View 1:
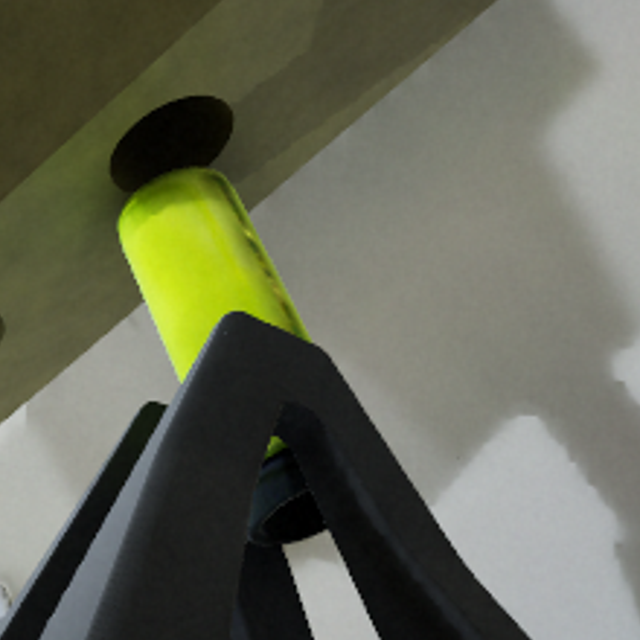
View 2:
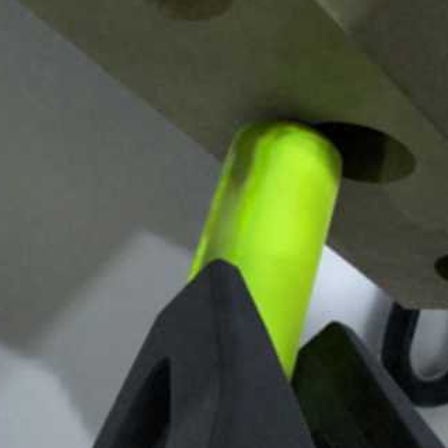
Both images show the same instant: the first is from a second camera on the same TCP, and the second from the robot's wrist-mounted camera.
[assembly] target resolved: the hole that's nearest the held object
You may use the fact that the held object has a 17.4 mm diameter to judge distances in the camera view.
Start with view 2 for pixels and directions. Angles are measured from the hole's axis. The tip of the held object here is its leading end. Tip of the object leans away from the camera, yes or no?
Yes
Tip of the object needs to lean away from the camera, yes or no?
No
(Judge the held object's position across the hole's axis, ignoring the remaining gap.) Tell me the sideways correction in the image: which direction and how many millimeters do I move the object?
Right, 9.9 mm
